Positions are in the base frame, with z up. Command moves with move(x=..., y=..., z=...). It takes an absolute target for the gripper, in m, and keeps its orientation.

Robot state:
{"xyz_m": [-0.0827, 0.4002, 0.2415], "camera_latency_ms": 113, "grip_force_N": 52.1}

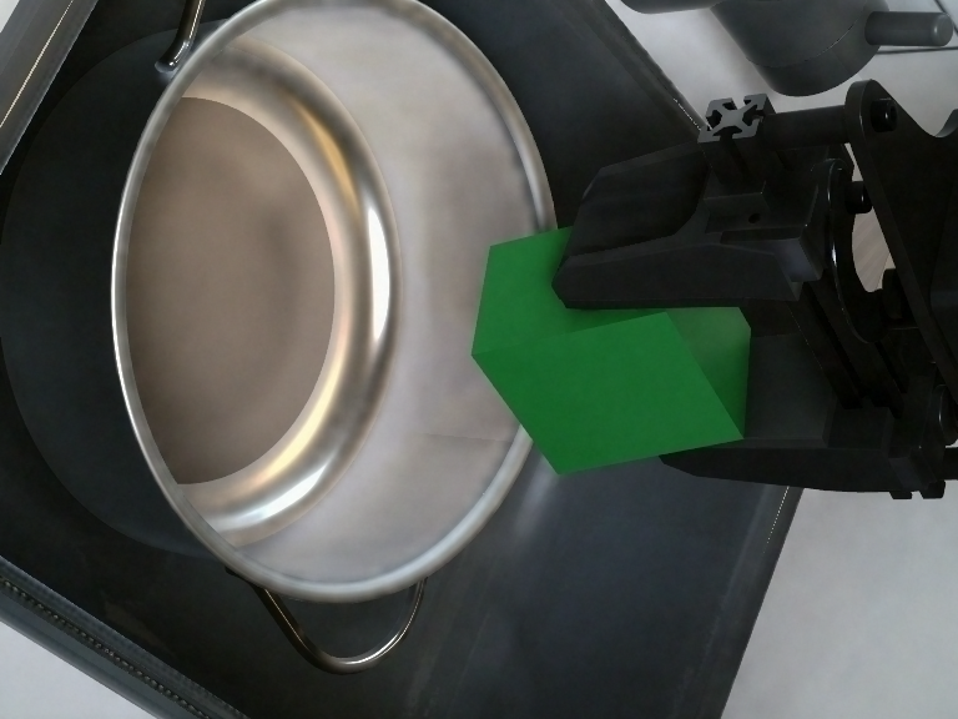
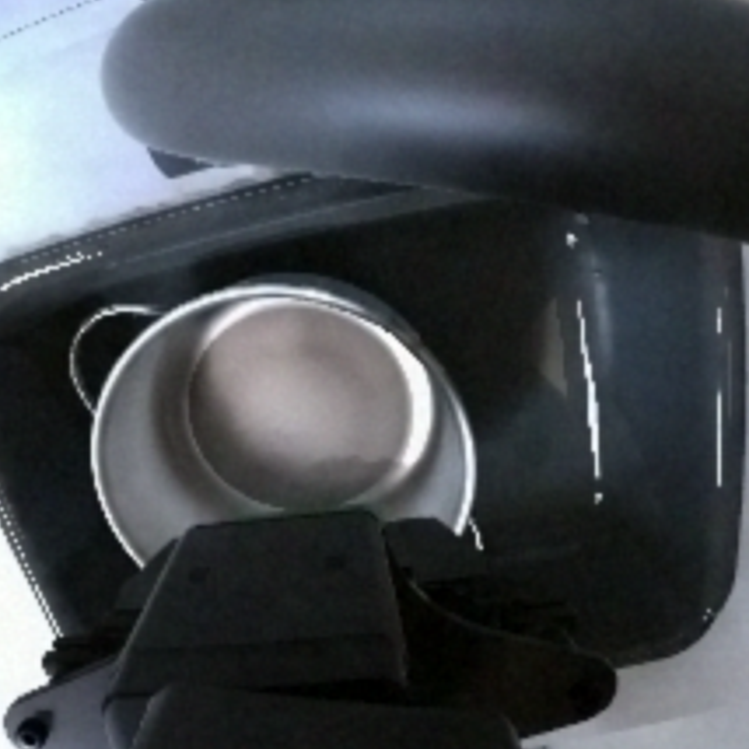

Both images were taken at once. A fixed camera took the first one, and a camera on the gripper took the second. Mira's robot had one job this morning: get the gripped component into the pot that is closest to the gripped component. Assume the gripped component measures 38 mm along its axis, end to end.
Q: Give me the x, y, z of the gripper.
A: [-0.0827, 0.4002, 0.2415]
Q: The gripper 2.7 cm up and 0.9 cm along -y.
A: move(x=-0.0827, y=0.3912, z=0.2685)
